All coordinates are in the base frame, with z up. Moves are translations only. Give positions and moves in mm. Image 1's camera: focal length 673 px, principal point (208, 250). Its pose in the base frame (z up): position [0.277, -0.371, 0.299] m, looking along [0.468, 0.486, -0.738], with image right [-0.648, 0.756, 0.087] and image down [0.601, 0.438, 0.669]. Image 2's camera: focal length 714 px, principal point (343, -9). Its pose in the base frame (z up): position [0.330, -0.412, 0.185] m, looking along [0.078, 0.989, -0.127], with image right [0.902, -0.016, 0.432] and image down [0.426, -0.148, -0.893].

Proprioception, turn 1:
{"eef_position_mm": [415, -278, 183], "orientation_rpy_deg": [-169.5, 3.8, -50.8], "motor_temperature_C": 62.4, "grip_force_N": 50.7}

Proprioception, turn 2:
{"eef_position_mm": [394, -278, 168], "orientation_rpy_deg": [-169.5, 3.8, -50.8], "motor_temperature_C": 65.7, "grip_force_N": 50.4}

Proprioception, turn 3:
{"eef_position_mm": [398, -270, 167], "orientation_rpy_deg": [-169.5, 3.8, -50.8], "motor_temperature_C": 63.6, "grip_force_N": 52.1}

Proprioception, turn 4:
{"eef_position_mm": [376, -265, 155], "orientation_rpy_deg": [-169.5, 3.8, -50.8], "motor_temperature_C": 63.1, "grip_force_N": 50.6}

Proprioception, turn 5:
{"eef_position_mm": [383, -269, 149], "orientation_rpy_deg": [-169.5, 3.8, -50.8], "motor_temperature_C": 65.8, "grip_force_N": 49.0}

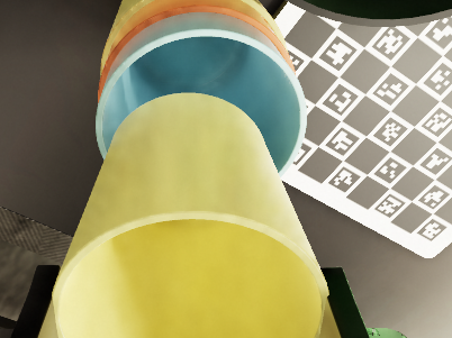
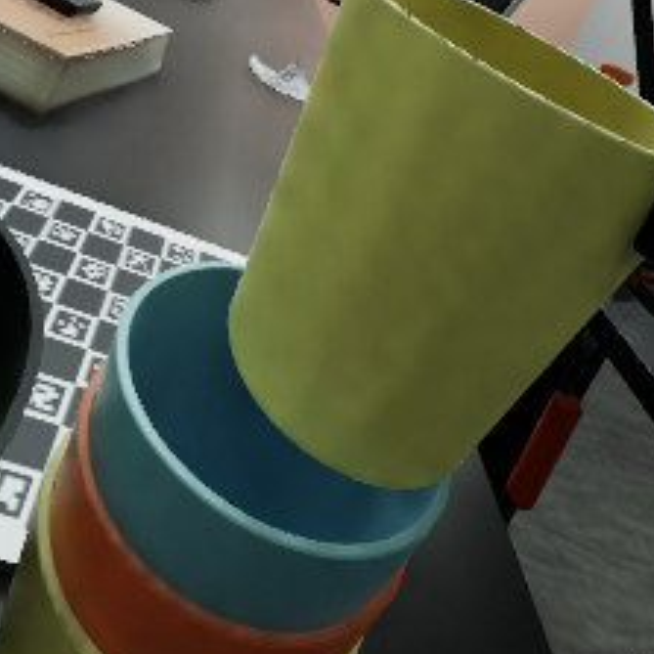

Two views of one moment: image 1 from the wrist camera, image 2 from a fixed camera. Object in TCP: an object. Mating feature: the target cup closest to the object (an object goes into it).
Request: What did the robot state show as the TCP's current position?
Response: [383, -269, 149]
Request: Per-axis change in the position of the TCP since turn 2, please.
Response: [-11, 9, -19]
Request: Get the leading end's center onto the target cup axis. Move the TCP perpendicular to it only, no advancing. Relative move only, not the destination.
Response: [-10, -1, 0]
